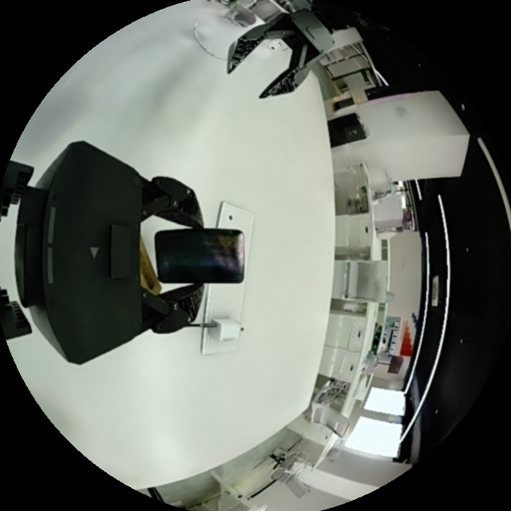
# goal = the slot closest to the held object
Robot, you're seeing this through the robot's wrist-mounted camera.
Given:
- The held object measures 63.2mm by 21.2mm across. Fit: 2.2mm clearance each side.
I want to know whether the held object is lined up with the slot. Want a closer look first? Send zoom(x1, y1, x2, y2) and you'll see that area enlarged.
zoom(110, 190, 270, 350)
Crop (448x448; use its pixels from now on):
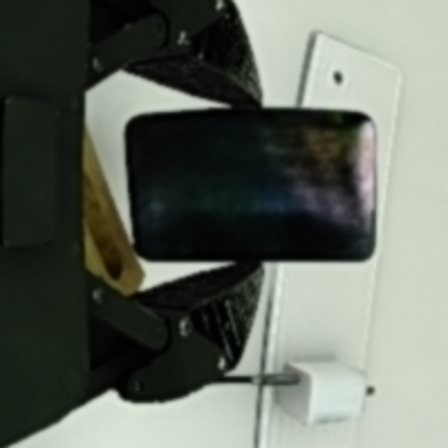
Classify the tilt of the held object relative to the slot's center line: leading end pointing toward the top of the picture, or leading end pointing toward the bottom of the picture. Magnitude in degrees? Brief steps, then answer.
Leading end at (129, 186)
50 mm back along its center line: (242, 185)
If it were straight, that would be at (237, 145)
The difference has a component of 38.8 px toward the bottom of the picture
At about 2.43 px/mm, that's 38.8 / 2.43 = 16.0 mm
Its back end leans asin(16.0 / 50) = 19° that way, so its leading end points toward the top of the picture
Final answer: Up, 19 deg
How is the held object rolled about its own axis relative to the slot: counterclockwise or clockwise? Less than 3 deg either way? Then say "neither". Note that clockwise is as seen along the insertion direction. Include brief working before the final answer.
Across its leading end, its midline runs from (126, 121) to (135, 247)
Matched to the slot, that would run from (126, 121) to (136, 247)
So it's rolled about 1° clockwise
Final answer: neither
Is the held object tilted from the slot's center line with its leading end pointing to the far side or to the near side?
Far side
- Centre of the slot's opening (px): (87, 199)
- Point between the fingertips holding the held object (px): (258, 185)
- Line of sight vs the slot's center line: 71 deg
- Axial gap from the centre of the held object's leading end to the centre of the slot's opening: 15.3 mm
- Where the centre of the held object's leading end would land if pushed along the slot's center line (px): (98, 198)
